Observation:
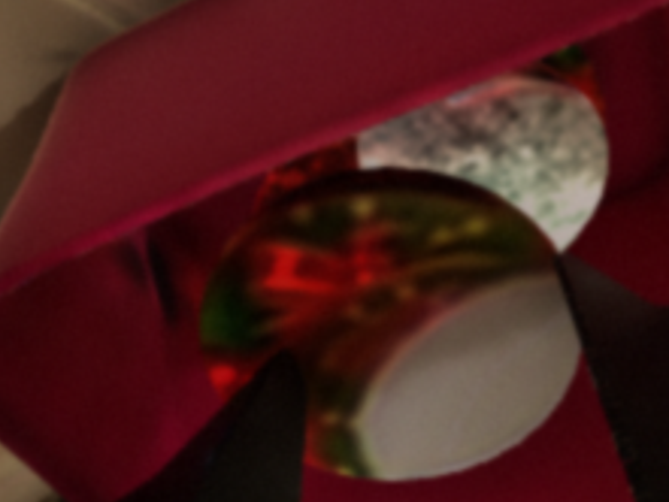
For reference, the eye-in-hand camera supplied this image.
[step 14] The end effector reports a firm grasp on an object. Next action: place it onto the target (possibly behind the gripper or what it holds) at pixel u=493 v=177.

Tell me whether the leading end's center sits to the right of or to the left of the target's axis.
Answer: left
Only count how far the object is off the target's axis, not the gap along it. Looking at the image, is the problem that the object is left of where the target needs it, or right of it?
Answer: It's left of it.
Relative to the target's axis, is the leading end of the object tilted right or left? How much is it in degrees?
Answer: 9° right
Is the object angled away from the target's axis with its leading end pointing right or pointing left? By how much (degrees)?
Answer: 9° right
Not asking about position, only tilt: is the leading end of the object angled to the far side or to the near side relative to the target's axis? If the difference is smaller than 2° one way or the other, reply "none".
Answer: far side
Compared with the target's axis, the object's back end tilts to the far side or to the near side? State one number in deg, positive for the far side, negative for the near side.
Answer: -10
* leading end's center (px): (389, 328)
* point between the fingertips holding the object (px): (426, 319)
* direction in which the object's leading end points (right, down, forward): [0.02, -0.39, 0.92]
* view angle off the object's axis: 41°
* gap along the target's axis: 28 mm
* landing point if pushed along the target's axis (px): (356, 202)
